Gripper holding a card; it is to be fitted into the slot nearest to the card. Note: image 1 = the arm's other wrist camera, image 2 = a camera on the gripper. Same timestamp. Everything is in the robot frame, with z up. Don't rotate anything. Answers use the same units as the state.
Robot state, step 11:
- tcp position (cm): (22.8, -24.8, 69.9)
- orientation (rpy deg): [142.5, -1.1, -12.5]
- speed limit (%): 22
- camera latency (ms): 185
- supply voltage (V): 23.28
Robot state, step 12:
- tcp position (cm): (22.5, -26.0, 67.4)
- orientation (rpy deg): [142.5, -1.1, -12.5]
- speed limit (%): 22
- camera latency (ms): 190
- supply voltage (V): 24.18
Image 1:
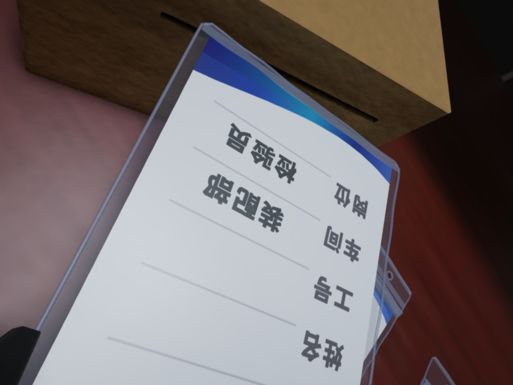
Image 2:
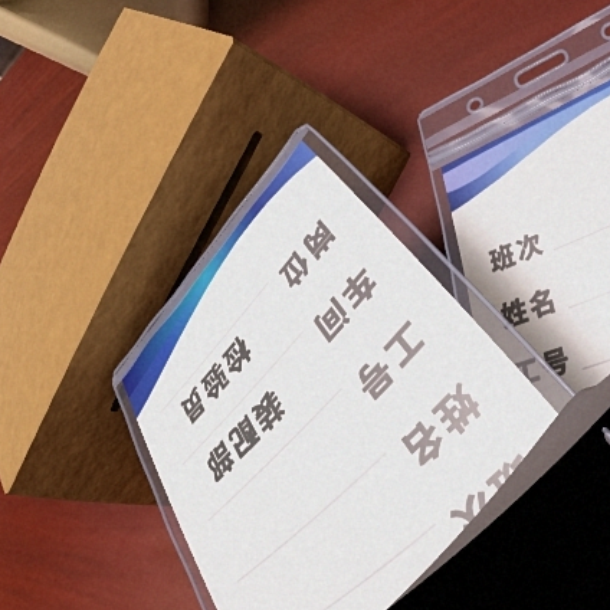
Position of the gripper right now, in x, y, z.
(22.5, -26.0, 67.4)

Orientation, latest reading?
[142.5, -1.1, -12.5]

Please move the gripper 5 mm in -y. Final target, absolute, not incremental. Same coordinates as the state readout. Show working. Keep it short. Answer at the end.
Now at (22.5, -26.0, 67.4)
Move by (0.0, -0.5, 0.0)
x: 22.5 + 0.0 = 22.5
y: -26.0 - 0.5 = -26.5
z: 67.4 + 0.0 = 67.4
Answer: (22.5, -26.5, 67.4)

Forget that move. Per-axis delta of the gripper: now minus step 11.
(-0.3, -1.2, -2.5)
